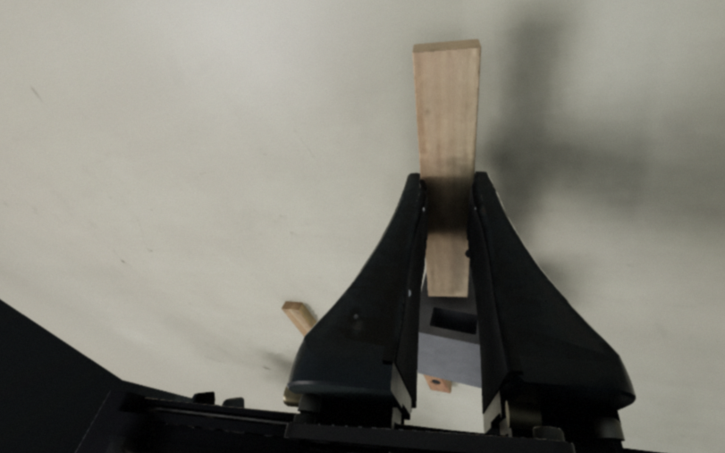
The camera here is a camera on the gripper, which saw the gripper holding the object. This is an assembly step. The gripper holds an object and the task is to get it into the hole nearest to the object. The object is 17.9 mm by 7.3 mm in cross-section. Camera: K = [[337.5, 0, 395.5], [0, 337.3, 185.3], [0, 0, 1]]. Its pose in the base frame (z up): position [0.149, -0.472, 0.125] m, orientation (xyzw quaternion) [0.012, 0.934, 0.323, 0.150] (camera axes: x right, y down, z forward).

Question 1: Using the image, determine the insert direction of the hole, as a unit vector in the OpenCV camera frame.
[0.12, 0.79, 0.60]
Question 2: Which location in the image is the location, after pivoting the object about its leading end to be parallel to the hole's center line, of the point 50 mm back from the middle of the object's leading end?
(444,209)
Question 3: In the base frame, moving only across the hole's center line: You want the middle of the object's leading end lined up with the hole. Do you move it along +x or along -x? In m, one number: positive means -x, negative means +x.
0.0044
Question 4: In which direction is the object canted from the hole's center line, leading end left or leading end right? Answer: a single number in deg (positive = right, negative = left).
-1.2
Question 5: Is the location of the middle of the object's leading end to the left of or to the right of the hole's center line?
Left
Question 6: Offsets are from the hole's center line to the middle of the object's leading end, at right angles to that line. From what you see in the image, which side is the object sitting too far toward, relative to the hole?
The left
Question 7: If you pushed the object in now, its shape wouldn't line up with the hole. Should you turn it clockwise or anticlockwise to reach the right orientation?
Turn it clockwise.
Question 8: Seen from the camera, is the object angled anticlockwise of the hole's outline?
Yes
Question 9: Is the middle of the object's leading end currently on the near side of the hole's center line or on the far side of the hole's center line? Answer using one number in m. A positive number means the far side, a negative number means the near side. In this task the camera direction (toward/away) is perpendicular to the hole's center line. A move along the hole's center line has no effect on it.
0.0122
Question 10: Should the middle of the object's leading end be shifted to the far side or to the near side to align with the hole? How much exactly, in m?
Near side, 0.0122 m
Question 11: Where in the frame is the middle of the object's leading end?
(447,290)
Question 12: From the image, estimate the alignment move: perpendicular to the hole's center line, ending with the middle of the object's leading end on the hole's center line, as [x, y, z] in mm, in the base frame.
[-4.4, 0.0, 11.6]
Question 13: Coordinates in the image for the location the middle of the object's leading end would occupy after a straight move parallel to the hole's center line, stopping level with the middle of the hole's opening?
(447,296)
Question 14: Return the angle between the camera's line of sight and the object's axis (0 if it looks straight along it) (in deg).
35.2°
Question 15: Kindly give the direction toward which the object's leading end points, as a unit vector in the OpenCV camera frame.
[0.10, 0.79, 0.60]
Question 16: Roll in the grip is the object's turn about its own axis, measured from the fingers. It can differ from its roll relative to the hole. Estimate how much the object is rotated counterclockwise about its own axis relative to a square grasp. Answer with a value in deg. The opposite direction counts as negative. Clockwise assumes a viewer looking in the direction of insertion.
1.2
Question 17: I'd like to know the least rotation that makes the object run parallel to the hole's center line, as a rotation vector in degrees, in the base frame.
[0, 0, 1]
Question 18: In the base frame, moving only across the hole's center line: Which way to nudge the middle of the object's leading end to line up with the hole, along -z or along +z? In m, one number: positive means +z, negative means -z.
0.0116
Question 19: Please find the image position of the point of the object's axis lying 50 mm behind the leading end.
(446,209)
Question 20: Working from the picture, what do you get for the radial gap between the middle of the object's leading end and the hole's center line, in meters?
0.0124 m
